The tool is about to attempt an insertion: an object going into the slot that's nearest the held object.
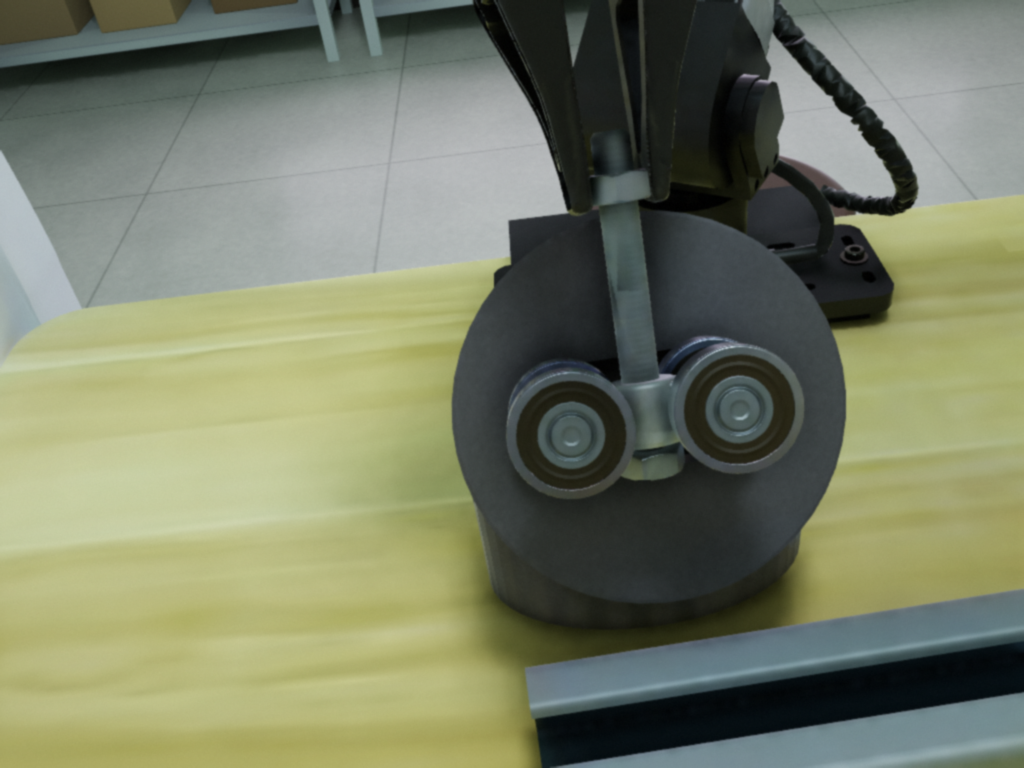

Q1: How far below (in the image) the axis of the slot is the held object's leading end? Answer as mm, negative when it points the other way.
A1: -2.9

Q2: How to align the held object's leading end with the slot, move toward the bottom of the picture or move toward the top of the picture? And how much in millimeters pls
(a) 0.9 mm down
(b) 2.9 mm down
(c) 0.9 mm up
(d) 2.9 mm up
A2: b

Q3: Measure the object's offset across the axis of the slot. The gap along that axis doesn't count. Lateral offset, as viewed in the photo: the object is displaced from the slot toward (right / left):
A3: Left

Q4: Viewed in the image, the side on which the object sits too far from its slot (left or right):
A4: Left

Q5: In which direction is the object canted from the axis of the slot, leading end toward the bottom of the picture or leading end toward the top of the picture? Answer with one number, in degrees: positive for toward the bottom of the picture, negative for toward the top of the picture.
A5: -1

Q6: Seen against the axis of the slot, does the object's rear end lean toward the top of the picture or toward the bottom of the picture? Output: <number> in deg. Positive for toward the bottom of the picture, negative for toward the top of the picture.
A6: 1

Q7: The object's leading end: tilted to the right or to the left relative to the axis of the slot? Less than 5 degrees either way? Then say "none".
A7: none
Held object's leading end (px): x=635, y=402
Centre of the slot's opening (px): x=649, y=410
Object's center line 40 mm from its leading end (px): x=652, y=419
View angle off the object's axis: 10 degrees

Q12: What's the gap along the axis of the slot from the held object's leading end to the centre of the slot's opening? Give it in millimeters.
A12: Unclear when looking along the axis: about 0 to 8 mm. A look from the side would help.
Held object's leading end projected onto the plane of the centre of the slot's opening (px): x=634, y=401
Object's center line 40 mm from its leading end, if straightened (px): x=655, y=417
